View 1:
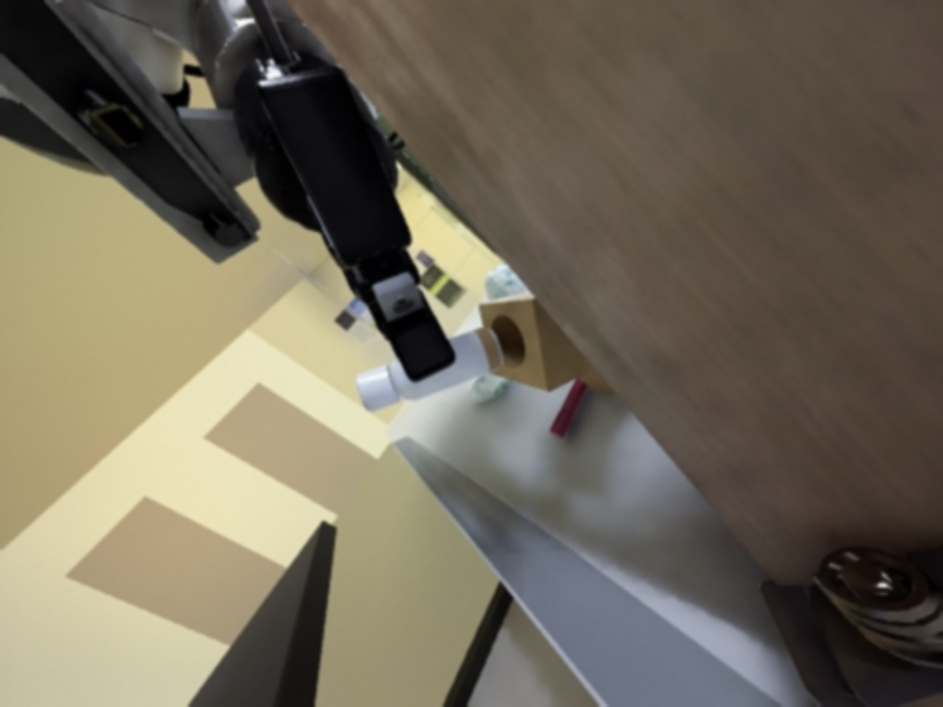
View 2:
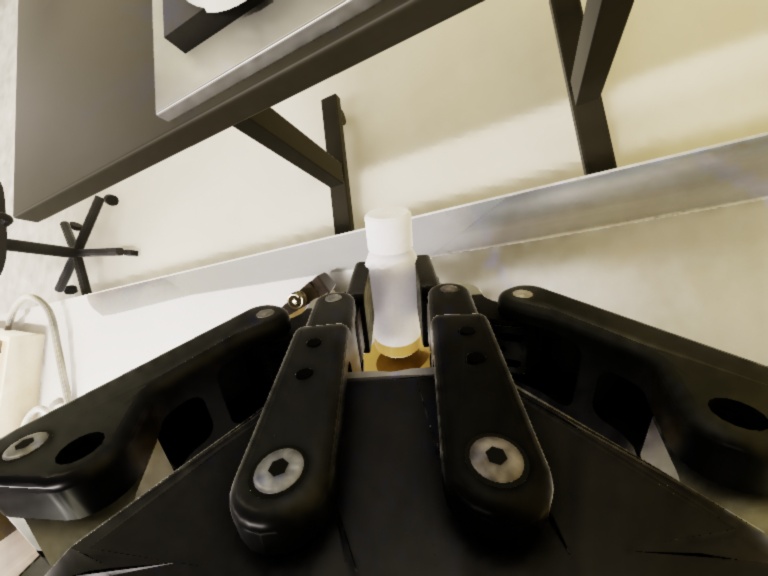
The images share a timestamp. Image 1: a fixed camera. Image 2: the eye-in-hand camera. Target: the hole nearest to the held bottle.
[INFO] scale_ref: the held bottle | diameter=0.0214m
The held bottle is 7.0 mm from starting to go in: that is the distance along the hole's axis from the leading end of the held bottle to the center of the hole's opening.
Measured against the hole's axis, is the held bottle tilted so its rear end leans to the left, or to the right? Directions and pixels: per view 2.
Right
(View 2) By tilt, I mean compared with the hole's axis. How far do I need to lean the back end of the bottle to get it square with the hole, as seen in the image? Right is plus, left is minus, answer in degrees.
-14°
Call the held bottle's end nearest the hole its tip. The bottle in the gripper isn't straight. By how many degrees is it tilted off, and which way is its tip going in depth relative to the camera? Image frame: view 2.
7°, tip away from the camera
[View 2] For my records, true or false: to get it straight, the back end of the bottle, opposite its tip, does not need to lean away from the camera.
False
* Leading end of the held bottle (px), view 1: (494, 346)
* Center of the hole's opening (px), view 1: (506, 342)
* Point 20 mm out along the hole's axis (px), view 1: (471, 354)
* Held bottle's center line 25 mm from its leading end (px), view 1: (445, 364)
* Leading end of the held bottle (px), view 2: (398, 345)
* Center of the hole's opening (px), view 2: (402, 356)
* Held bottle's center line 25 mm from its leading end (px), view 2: (394, 299)
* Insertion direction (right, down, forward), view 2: [0.34, 0.85, 0.40]
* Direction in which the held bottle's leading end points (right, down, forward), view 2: [0.09, 0.87, 0.49]
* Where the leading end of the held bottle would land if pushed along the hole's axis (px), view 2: (403, 356)
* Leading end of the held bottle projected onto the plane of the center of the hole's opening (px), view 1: (506, 342)
